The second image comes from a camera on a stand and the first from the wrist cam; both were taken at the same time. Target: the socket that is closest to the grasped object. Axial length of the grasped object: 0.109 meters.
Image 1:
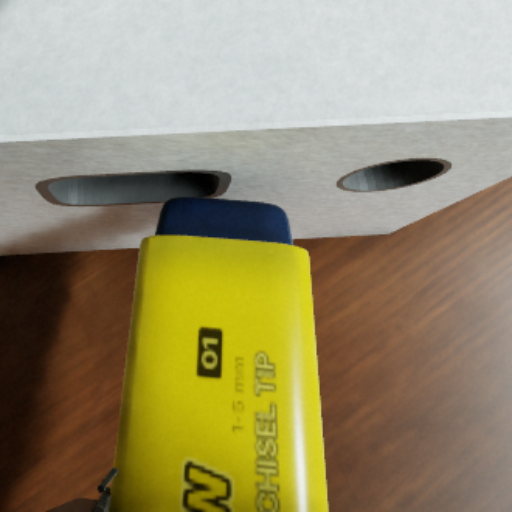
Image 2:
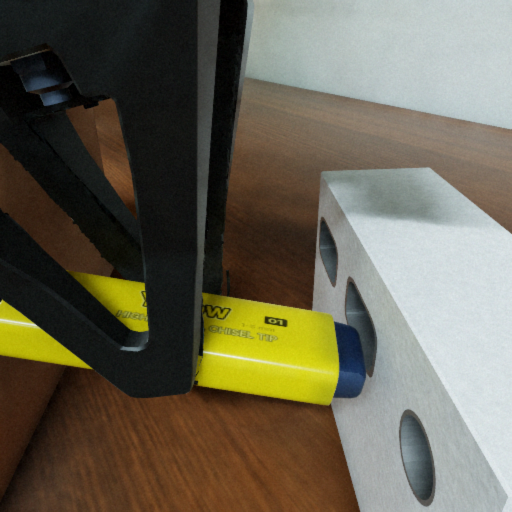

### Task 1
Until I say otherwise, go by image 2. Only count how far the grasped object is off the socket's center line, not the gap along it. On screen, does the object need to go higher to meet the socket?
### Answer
Yes

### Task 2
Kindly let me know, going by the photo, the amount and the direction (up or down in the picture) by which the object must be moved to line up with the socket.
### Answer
Up, 9.4 mm

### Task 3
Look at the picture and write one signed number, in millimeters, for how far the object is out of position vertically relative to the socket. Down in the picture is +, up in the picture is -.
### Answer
+9.4 mm

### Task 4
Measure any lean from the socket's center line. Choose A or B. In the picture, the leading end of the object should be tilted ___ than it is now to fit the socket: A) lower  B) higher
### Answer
B

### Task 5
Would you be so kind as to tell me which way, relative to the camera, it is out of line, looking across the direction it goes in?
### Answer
Toward the camera

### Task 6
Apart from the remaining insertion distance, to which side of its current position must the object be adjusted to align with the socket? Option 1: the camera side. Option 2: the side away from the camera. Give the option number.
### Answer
2

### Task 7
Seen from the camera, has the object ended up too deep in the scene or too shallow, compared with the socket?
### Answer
Too shallow
